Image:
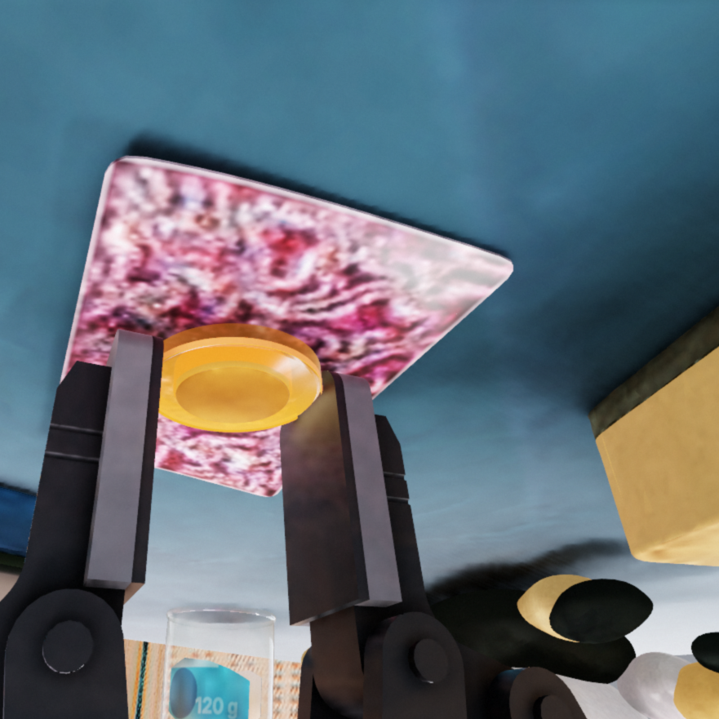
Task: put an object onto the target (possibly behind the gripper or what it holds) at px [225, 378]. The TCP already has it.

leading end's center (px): [232, 370]
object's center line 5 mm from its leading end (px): [232, 396]
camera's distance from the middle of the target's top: 10.9 cm
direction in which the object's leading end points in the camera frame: [0.00, -0.87, 0.49]
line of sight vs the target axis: 58 degrees
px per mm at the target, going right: 5.4
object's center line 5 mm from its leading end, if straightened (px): [231, 395]
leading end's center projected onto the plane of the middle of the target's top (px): [233, 353]
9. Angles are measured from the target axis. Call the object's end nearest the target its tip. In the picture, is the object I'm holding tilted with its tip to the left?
Yes
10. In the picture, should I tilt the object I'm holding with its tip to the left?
No
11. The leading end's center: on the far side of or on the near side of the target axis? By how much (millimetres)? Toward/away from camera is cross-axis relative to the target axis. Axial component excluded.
near side, 8 mm
